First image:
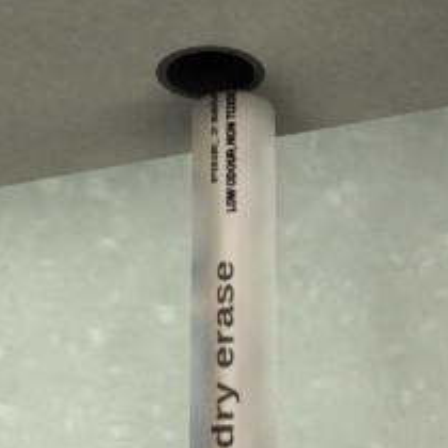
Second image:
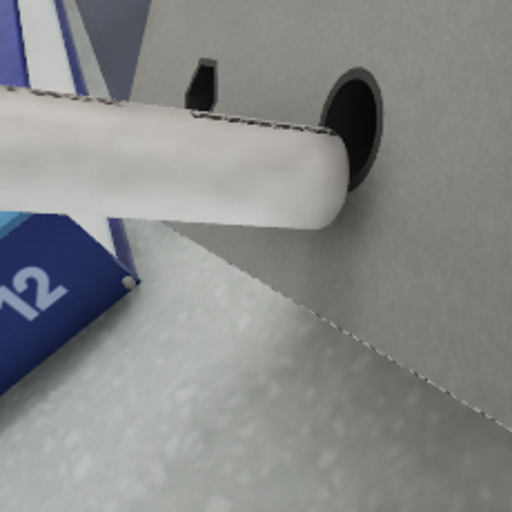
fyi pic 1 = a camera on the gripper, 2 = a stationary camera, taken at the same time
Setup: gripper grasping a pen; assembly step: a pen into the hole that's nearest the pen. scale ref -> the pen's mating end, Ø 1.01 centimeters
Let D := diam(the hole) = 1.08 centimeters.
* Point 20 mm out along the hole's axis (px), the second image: (166, 101)
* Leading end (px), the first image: (233, 106)
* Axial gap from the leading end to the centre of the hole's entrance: 2.0 mm
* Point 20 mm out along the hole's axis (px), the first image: (208, 226)
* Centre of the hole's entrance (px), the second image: (348, 129)
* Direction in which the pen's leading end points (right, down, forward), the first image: [0.01, -0.95, 0.30]
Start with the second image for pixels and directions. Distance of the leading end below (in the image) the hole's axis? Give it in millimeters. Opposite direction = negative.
+5.3
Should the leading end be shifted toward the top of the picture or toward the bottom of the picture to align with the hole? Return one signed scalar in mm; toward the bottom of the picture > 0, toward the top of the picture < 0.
-5.3
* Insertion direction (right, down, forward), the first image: [0.01, -0.95, 0.32]
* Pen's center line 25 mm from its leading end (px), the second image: (78, 154)
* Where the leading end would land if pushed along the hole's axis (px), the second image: (343, 180)
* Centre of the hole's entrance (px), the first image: (210, 74)
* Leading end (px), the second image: (327, 178)
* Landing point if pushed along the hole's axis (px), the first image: (233, 92)
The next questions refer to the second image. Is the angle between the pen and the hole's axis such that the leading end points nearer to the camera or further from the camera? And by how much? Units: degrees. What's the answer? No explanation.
0°
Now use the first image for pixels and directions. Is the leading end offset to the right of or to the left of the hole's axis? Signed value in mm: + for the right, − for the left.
+2.9
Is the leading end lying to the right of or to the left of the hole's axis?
Right
